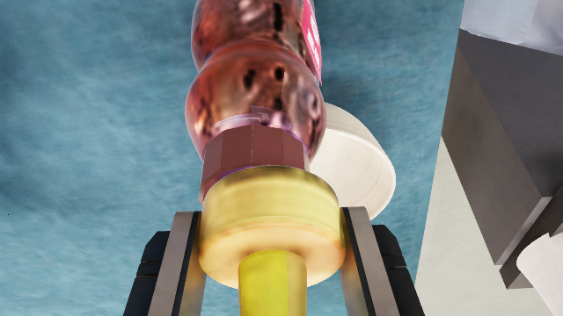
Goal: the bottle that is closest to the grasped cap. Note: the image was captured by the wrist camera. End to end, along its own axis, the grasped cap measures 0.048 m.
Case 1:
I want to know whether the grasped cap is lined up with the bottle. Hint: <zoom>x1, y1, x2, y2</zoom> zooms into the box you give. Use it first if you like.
<zoom>160, 76, 400, 316</zoom>
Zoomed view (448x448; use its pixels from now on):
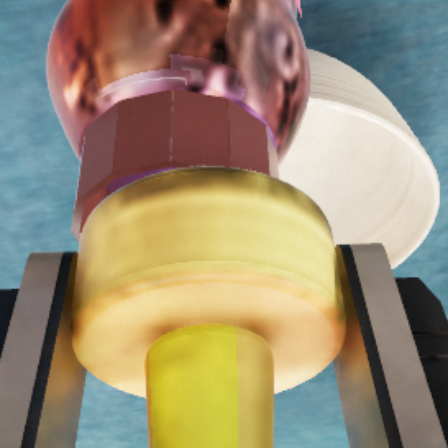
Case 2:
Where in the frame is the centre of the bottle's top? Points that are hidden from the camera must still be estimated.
(177, 229)
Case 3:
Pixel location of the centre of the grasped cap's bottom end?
(206, 242)
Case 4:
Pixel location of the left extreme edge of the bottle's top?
(71, 230)
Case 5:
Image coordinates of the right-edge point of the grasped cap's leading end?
(329, 241)
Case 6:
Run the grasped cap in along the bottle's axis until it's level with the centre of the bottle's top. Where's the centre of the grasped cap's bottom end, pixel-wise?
(206, 229)
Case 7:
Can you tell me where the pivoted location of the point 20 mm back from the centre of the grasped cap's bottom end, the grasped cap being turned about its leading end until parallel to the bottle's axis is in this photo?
(208, 356)
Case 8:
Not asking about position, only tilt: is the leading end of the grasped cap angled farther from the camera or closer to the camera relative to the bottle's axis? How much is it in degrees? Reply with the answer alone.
1° farther
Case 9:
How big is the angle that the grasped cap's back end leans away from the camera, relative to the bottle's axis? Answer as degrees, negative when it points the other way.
-1
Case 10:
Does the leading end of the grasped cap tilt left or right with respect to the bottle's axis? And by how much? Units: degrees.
0°
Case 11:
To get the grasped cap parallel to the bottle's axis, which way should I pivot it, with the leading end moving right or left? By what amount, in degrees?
0°
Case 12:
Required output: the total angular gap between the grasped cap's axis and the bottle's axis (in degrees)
1
